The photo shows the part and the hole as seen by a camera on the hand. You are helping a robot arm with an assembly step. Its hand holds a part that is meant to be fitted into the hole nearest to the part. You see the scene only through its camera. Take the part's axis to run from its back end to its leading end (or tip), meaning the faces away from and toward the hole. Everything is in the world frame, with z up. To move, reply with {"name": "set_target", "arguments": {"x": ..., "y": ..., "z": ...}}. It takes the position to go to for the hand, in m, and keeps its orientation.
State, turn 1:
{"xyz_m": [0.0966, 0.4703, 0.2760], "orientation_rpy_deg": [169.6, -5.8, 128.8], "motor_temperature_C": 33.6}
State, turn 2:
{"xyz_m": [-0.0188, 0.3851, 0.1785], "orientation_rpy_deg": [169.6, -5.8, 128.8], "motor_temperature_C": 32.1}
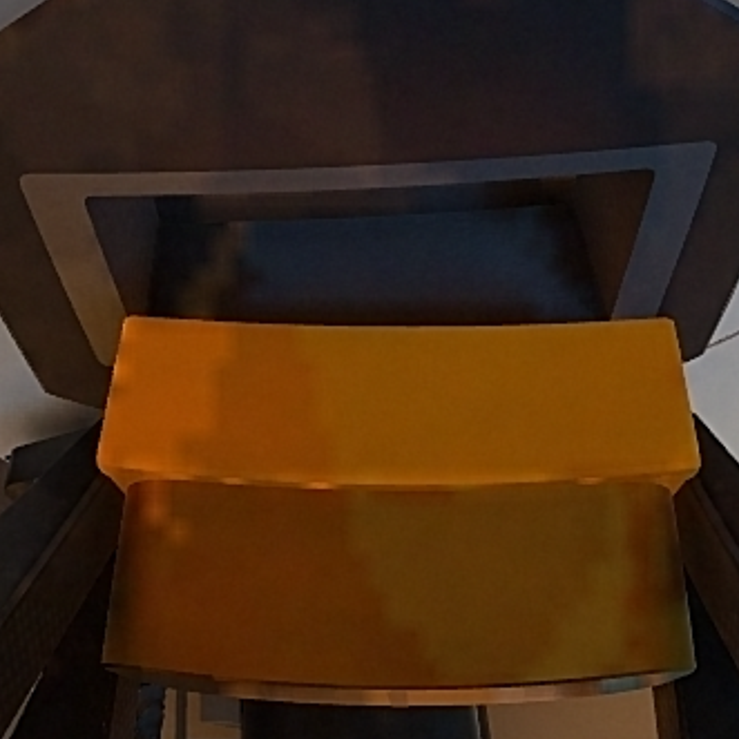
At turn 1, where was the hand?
[0.0966, 0.4703, 0.2760]
